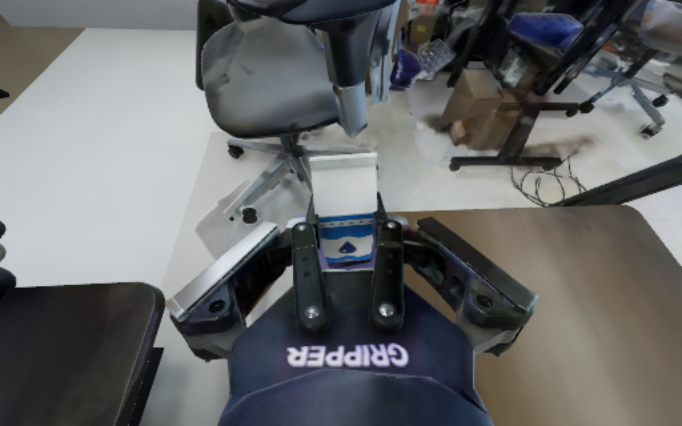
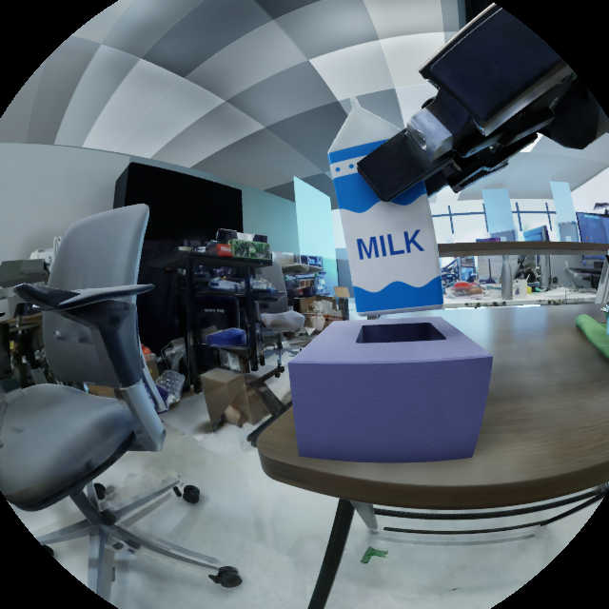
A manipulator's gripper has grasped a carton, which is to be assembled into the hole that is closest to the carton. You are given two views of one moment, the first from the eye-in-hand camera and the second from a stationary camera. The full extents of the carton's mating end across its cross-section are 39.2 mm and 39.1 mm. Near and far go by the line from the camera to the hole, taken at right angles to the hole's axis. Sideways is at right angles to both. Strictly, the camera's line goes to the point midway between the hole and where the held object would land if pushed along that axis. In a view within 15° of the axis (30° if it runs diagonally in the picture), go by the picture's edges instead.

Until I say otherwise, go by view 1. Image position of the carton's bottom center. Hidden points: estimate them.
(346, 242)

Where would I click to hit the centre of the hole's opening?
(346, 245)

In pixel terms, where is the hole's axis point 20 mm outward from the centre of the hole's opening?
(347, 236)

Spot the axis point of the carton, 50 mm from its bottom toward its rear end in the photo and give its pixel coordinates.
(345, 212)

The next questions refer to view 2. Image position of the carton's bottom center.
(402, 307)

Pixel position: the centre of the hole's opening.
(398, 331)

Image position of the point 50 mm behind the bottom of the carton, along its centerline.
(386, 207)

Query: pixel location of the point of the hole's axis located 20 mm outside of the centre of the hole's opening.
(397, 292)

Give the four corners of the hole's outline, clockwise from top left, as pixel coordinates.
(362, 325), (430, 322), (447, 339), (354, 343)

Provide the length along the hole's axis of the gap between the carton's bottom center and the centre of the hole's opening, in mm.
12.2 mm

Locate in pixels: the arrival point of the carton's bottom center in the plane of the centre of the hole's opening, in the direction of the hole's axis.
(402, 331)

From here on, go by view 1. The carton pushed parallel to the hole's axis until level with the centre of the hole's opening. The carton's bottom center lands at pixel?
(346, 247)

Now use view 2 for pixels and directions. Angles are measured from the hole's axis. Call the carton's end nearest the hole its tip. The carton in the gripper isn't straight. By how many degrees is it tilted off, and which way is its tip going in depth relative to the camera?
3°, tip away from the camera

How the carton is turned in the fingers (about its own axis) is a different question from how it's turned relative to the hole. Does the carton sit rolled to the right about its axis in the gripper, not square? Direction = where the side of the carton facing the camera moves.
yes

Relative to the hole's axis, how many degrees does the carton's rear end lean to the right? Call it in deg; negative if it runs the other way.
-4

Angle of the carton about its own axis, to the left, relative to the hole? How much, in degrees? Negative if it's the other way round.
+8

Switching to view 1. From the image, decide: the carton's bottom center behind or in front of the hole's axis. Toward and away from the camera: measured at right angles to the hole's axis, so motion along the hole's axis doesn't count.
in front

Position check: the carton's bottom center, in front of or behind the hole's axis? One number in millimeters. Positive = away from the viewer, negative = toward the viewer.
-2.0
